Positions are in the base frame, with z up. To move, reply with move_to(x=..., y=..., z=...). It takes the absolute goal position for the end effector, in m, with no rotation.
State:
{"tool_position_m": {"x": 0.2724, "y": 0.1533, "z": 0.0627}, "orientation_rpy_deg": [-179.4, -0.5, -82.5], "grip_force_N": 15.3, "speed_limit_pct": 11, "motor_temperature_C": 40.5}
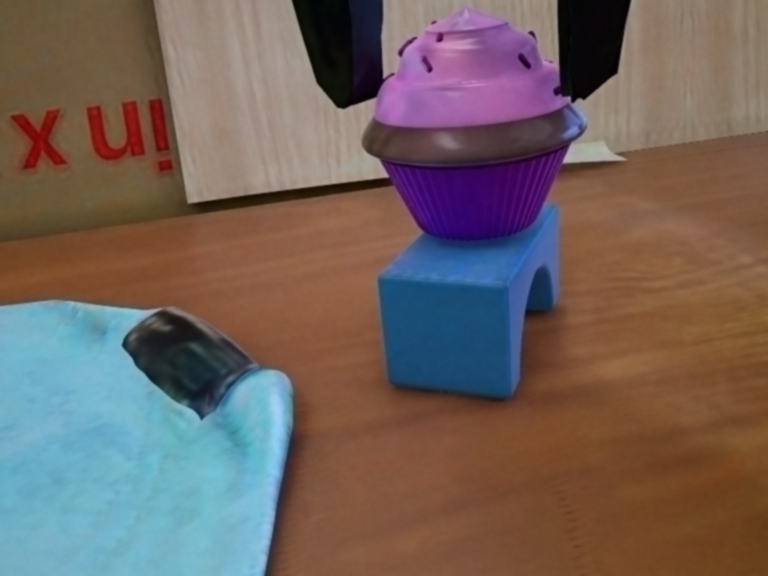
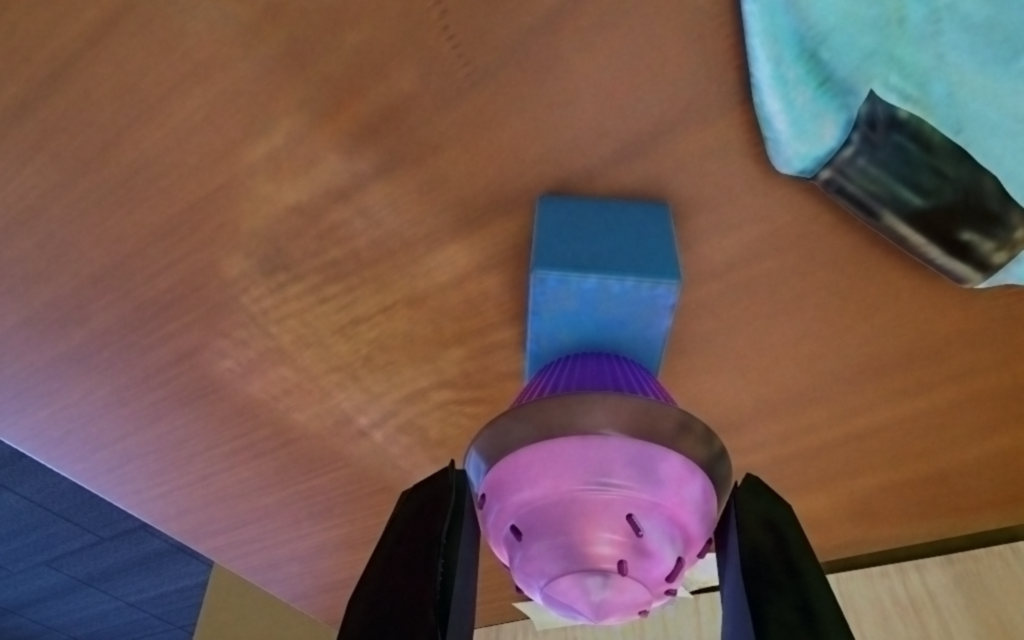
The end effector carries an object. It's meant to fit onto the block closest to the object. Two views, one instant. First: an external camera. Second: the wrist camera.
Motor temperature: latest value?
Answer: 40.5 C
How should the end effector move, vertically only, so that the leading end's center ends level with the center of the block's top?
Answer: move_to(x=0.2724, y=0.1533, z=0.0608)
